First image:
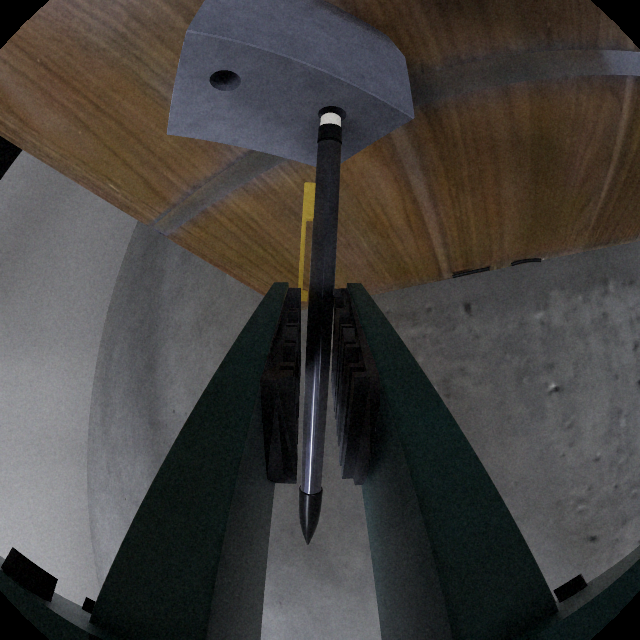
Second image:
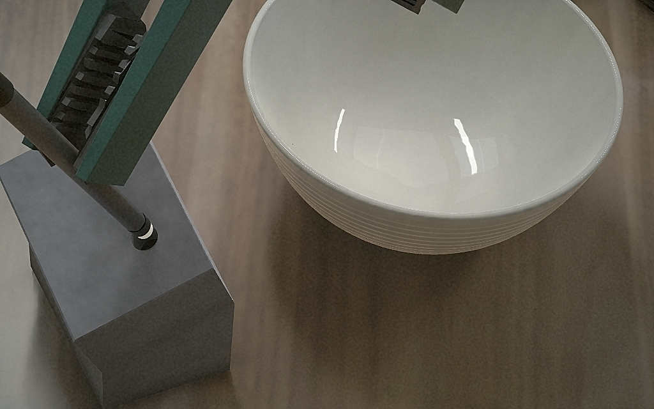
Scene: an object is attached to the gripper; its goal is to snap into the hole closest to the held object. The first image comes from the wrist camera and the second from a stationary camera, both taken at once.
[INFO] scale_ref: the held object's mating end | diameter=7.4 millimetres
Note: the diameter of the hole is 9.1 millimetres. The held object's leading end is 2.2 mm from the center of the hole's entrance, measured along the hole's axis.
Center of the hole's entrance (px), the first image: [332, 114]
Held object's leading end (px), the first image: [331, 116]
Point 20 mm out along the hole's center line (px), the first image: [330, 165]
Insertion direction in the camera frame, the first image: [0.05, -1.00, -0.01]
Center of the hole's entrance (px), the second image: [144, 237]
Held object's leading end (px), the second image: [144, 230]
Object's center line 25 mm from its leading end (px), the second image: [119, 207]
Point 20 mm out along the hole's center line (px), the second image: [128, 214]
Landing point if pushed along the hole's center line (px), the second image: [146, 233]
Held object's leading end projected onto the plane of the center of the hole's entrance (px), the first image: [331, 111]

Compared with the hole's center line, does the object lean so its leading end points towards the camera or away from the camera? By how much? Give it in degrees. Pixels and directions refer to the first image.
6° towards

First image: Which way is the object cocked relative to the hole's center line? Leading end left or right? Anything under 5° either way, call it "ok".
ok

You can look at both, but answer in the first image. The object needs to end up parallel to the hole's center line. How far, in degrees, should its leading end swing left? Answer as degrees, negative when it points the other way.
1

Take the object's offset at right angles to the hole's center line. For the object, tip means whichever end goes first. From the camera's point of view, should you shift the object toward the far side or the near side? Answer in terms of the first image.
The far side

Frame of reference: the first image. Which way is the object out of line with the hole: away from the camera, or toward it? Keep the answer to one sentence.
It is out of line toward the camera.
